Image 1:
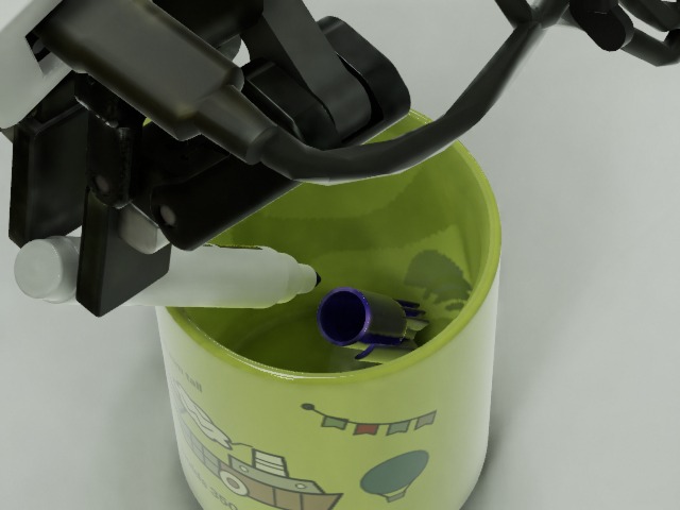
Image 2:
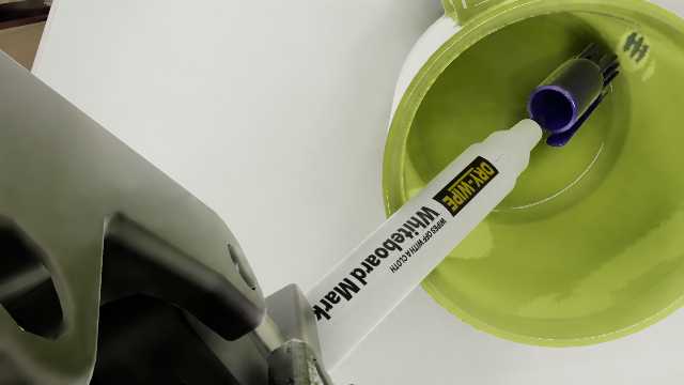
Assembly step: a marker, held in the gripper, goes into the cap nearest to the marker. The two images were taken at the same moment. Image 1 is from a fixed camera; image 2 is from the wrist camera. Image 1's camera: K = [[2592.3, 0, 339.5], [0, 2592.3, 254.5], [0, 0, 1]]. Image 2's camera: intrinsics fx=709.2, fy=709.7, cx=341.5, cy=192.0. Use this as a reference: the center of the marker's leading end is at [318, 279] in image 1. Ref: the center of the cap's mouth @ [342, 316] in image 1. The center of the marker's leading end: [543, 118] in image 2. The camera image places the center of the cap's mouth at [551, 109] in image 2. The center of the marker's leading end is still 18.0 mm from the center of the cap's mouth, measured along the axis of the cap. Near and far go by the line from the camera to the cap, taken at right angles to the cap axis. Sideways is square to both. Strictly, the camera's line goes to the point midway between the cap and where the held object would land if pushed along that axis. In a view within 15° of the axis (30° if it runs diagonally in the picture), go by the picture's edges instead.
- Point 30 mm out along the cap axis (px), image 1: [289, 306]
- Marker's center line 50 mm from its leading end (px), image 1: [215, 275]
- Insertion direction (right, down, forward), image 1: [0.44, 0.11, 0.89]
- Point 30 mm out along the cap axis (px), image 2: [507, 154]
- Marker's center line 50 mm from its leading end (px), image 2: [441, 214]
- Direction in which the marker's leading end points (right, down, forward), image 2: [0.64, -0.51, 0.58]
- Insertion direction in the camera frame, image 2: [0.59, -0.48, 0.65]
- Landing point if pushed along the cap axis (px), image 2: [568, 92]
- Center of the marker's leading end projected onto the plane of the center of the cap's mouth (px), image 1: [350, 286]
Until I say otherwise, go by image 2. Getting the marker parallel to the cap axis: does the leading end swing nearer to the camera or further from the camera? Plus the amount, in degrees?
Further, 5°
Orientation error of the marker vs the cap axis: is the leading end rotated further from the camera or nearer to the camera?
Nearer
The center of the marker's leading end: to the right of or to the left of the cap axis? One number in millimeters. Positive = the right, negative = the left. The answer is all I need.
0.1
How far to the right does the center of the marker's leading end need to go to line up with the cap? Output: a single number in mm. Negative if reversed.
-0.1
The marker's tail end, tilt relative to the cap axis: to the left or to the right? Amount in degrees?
Left, 1°
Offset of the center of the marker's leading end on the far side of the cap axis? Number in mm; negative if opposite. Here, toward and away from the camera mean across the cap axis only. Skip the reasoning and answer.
-8.0
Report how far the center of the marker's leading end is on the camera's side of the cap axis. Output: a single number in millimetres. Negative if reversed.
8.0
